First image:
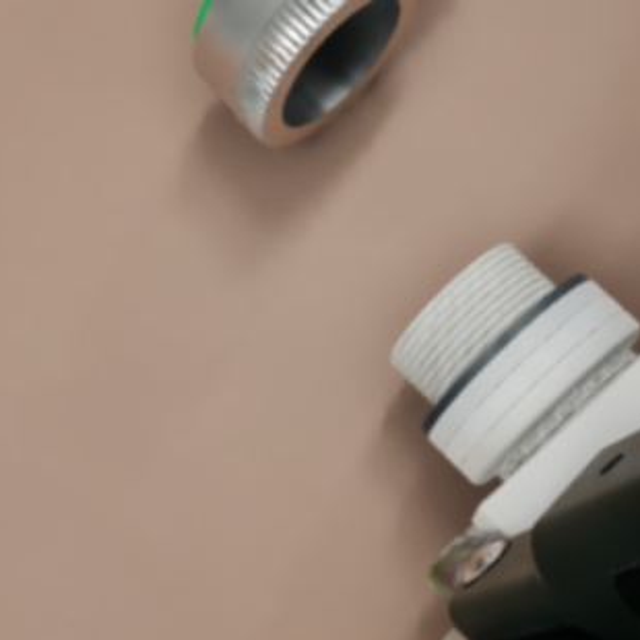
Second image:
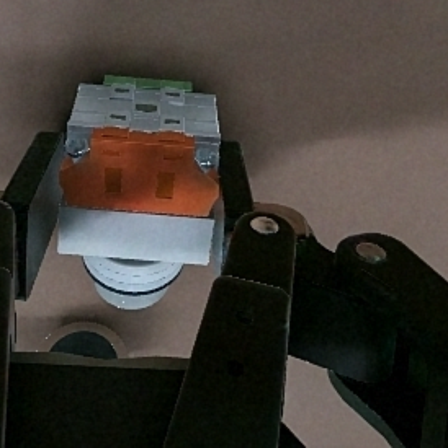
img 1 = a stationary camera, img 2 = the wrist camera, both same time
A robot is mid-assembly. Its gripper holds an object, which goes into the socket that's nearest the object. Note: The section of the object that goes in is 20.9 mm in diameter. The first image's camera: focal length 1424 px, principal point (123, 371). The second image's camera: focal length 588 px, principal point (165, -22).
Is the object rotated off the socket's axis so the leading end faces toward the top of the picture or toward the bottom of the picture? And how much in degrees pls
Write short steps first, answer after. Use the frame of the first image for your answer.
Leading end at (449, 303)
20 mm back along its center line: (567, 417)
If it were straight, that would be at (569, 415)
The difference has a component of 2.1 px toward the bottom of the picture
At about 8.39 px/mm, that's 2.1 / 8.39 = 0.3 mm
Its tail end leans asin(0.3 / 20) = 1° that way, so its leading end points toward the top of the picture
Answer: 1° up
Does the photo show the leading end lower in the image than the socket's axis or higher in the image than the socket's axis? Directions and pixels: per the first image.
Lower
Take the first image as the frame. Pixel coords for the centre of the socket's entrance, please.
(341, 63)
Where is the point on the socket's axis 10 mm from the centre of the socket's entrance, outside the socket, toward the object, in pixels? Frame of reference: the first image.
(395, 112)
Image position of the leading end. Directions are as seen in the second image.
(131, 277)
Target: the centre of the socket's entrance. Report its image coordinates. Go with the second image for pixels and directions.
(81, 364)
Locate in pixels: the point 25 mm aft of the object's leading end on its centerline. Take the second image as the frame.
(137, 205)
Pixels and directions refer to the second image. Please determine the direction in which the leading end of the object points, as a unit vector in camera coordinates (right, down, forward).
[-0.08, 0.93, 0.36]
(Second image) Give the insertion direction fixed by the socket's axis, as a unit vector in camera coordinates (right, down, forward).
[-0.07, 0.93, 0.36]
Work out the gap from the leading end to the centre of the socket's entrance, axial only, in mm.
32.4
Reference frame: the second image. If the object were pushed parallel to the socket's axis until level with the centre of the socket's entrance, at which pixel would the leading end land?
(125, 358)
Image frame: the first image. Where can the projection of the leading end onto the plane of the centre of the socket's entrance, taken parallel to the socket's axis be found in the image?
(271, 137)
